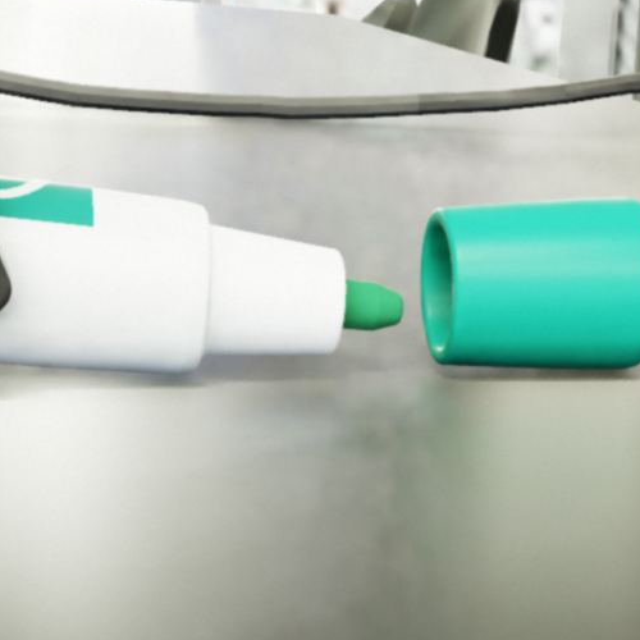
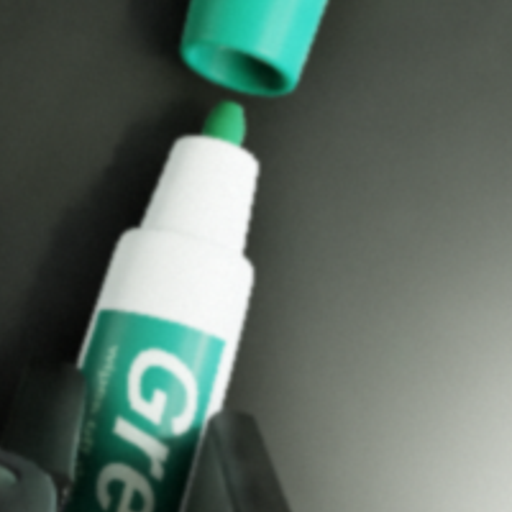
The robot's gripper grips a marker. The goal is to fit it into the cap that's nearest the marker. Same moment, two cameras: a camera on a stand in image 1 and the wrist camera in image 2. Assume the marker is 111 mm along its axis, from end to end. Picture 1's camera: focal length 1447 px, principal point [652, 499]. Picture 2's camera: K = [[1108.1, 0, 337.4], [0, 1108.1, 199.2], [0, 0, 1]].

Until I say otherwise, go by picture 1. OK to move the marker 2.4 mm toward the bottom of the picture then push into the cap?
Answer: Not yet. That move goes the wrong way. Tilt the marker's tail end 5° toward the bottom of the picture, pivoting on its leading end. Move the marker 2.4 mm toward the top of the picture. Then guide it straight in.
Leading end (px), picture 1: [400, 309]
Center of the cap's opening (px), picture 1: [437, 286]
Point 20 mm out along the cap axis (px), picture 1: [246, 283]
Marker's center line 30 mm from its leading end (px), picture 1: [102, 280]
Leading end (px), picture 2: [231, 105]
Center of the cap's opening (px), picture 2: [238, 70]
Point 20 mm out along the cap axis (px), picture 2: [193, 214]
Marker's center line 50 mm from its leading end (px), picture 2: [121, 486]
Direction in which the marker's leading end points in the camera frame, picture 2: [0.22, -0.91, 0.34]
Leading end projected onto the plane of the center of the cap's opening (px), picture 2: [239, 77]
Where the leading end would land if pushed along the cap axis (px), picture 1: [437, 309]
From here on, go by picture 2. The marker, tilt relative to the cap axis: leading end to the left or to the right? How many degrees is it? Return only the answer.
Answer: Left, 1°
